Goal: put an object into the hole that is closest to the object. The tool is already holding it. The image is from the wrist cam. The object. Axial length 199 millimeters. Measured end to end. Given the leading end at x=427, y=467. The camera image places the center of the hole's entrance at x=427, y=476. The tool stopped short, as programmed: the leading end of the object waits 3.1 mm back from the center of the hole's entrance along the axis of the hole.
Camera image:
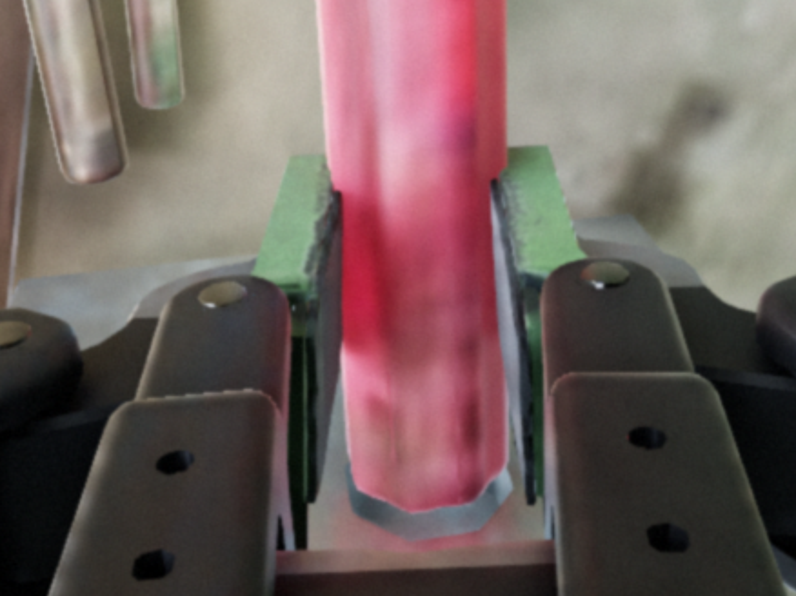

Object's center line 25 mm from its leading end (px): x=420, y=316
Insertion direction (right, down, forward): [0.02, 0.92, 0.39]
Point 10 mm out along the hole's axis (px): x=426, y=422
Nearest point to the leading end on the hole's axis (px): x=427, y=460
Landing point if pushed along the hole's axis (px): x=428, y=484

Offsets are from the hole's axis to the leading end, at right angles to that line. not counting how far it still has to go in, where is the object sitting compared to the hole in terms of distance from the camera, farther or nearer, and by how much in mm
nearer, 1.6 mm

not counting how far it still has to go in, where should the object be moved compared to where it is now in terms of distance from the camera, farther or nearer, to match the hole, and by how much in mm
farther, 1.6 mm

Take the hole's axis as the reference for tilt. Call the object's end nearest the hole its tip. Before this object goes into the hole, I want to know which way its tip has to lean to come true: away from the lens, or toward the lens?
Away from the lens

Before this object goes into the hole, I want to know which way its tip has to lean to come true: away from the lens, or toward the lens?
Away from the lens

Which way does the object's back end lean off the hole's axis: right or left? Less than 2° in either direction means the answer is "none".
none

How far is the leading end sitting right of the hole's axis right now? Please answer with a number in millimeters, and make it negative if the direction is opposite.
0.1
